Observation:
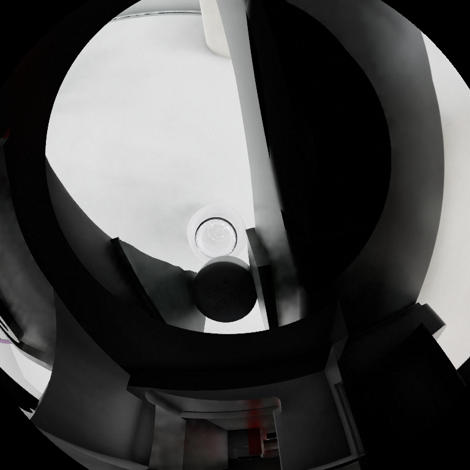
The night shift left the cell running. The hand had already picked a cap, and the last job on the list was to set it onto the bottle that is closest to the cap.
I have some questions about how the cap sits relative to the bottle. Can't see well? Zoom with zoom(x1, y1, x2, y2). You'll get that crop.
zoom(130, 180, 290, 340)
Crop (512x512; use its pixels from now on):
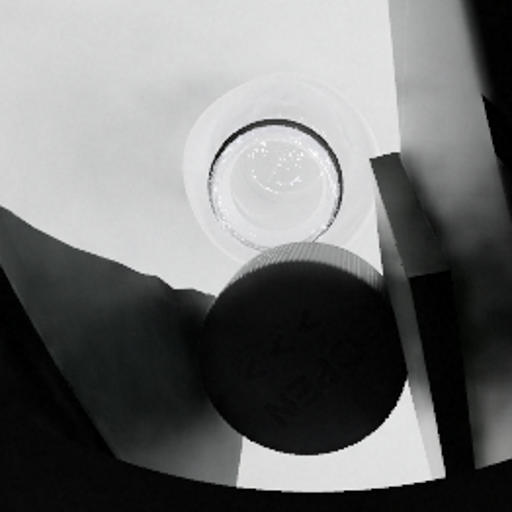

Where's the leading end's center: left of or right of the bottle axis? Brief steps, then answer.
Leading end at [308, 334], bottle at [273, 194]
Gap along the axis ≈ 31.1 mm
Pushed straight on, it lands at [305, 282]
Its miss has a component of 30.7 px right
Scale that way ≈ 4.9 px/mm
Offset = 30.7 / 4.9 = 6.3 mm
So: right

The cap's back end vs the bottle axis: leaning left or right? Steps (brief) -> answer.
Leading end at [308, 334]
10 mm back along its center line: [303, 356]
If it were straight, that would be at [310, 357]
The difference has a component of 7.2 px left
At about 7.06 px/mm, that's 7.2 / 7.06 = 1.0 mm
Its back end leans asin(1.0 / 10) = 6° that way, so its leading end points right
So: left

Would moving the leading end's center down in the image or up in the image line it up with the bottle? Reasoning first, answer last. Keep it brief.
Leading end at [308, 334], bottle at [273, 194]
Gap along the axis ≈ 31.1 mm
Pushed straight on, it lands at [305, 282]
Its miss has a component of 88.2 px down in the image
Scale that way ≈ 4.8 px/mm
Offset = 88.2 / 4.8 = 18.4 mm
So: up

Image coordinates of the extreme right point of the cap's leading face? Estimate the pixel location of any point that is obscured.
[403, 334]

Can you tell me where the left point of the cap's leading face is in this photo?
[215, 331]

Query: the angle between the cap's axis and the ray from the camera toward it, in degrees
19°

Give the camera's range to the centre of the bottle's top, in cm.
12.3 cm

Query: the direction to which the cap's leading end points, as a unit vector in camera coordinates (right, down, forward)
[0.04, -0.07, 1.00]

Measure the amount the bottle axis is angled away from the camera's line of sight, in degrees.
7°
